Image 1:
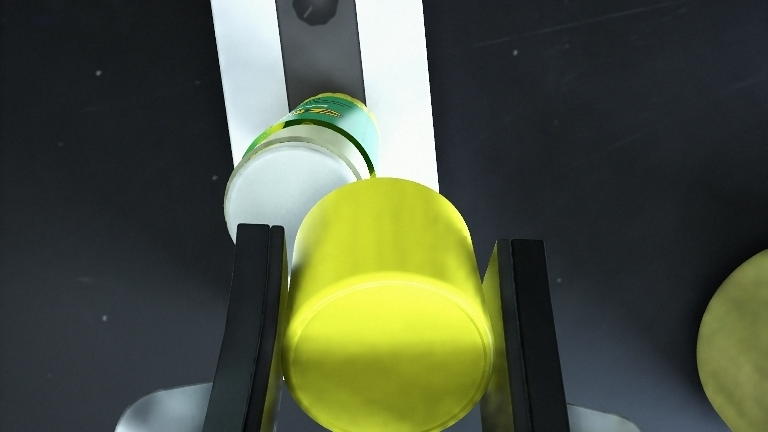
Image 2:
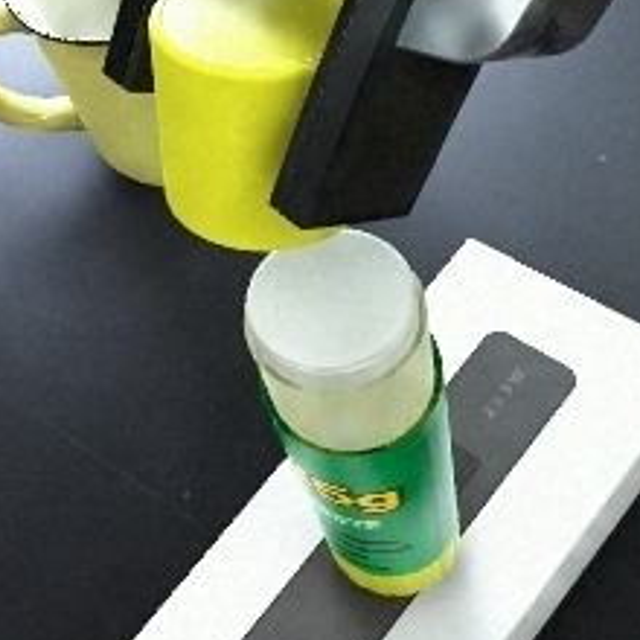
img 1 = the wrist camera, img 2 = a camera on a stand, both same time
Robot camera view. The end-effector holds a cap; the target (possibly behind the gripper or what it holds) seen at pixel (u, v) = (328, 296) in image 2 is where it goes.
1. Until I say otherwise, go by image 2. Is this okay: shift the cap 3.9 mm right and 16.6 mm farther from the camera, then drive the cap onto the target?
No. That move goes the wrong way. Swing the cap's tail end 13 degrees left and 10 degrees closer to the camera, pivoting on its leading end. Shift the cap 3.9 mm right and 16.6 mm closer to the camera. Then guide it straight on.
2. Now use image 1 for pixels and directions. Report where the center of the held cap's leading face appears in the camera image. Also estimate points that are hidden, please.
[383, 257]
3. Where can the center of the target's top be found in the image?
[293, 214]
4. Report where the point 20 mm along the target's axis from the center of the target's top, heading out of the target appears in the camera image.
[278, 241]
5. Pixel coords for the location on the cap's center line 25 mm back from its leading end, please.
[387, 348]
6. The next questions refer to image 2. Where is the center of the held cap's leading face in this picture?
[266, 181]
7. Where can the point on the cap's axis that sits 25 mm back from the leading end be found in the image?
[264, 35]
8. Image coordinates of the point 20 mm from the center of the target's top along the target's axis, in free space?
[306, 217]
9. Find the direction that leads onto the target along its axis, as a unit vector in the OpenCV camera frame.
[0.31, 0.53, 0.78]
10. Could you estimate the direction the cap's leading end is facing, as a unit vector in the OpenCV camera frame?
[0.12, 0.71, 0.69]
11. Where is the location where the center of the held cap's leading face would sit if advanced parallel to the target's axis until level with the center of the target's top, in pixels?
[277, 216]
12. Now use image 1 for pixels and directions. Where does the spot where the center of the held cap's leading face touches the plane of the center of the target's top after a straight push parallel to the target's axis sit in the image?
[383, 244]
